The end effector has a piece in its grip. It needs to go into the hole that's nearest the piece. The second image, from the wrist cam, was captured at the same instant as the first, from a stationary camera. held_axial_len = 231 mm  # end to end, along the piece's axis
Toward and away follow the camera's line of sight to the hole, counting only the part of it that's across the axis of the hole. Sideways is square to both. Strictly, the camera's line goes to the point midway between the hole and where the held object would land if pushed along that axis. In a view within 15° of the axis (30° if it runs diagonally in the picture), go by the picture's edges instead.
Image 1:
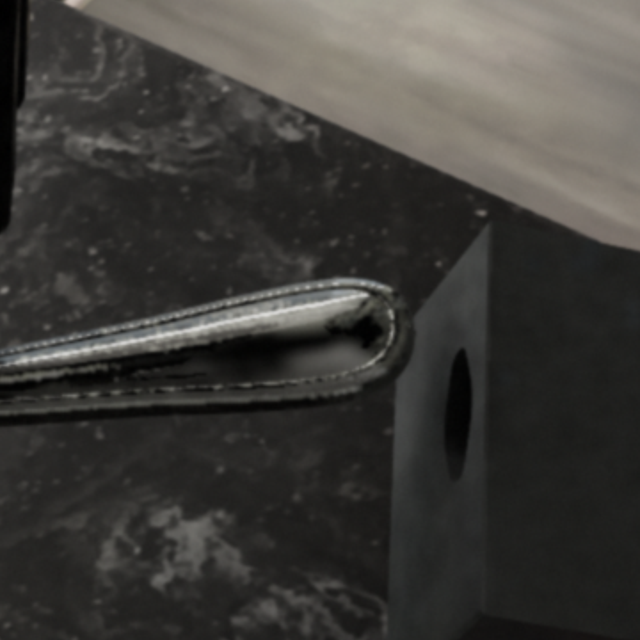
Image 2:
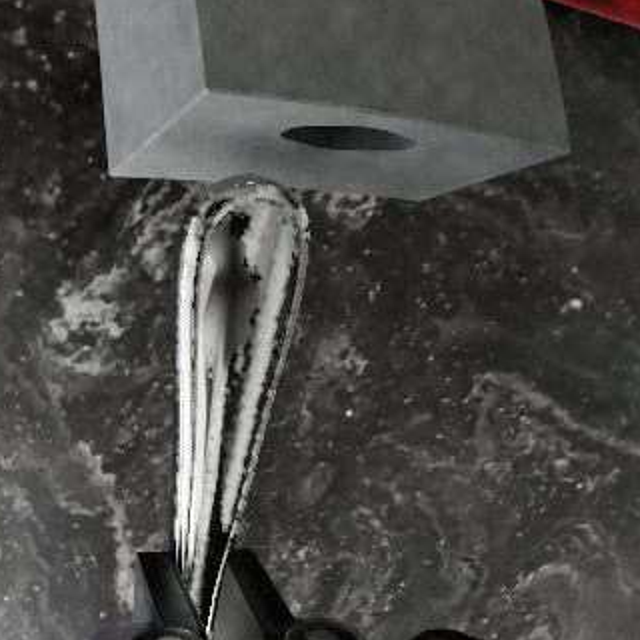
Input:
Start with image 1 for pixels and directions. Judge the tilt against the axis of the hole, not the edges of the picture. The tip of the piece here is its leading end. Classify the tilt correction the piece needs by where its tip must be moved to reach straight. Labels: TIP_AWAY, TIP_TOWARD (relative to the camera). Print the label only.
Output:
TIP_AWAY

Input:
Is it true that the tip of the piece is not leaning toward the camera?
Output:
No

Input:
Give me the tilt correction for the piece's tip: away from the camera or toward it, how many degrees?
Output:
Away from the camera, 27°

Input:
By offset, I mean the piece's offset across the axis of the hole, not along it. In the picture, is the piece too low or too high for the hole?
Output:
It's too high in the picture.

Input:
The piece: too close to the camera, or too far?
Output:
Too far

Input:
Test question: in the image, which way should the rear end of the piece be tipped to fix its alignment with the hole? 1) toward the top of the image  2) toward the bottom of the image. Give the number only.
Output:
1

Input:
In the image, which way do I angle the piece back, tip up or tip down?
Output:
Tip down

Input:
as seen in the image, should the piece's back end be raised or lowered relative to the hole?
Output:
it should be raised.
